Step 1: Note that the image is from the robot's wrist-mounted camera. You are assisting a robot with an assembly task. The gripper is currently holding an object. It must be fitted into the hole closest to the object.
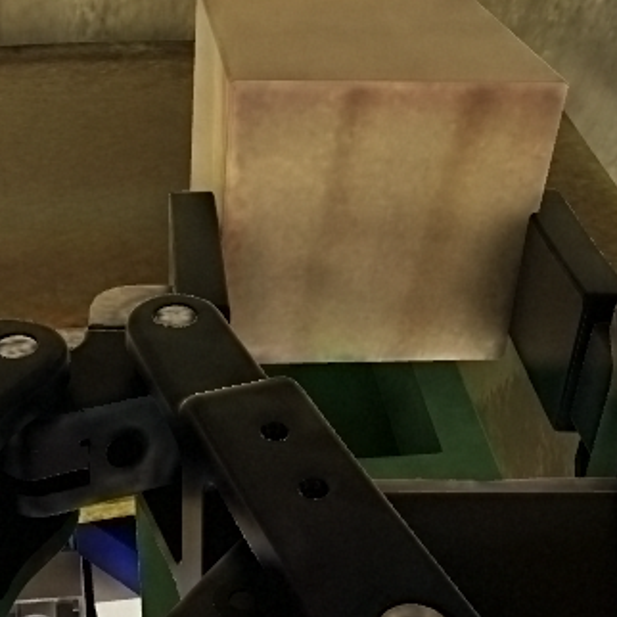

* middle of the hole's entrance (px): (295, 368)
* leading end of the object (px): (331, 285)
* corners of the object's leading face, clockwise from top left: (188, 222), (422, 221), (505, 361), (214, 366)
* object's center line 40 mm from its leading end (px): (358, 65)
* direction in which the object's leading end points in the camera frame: [-0.04, 0.83, 0.56]
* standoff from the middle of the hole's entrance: 30.7 mm
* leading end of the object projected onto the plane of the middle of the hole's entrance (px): (318, 407)
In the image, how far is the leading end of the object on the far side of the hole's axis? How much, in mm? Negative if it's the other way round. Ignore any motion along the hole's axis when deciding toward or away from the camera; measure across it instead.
-10.9
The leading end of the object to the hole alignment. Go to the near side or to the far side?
far side
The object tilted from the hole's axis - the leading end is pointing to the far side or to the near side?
near side
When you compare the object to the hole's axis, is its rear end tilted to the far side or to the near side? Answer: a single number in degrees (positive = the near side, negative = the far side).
-9
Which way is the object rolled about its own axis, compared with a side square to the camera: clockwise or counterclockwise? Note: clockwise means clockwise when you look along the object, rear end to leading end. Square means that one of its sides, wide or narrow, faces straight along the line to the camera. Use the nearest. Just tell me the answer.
counterclockwise
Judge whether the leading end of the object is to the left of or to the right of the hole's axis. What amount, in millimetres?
right, 5.4 mm
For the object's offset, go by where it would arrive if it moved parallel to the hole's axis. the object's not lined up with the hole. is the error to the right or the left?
to the right
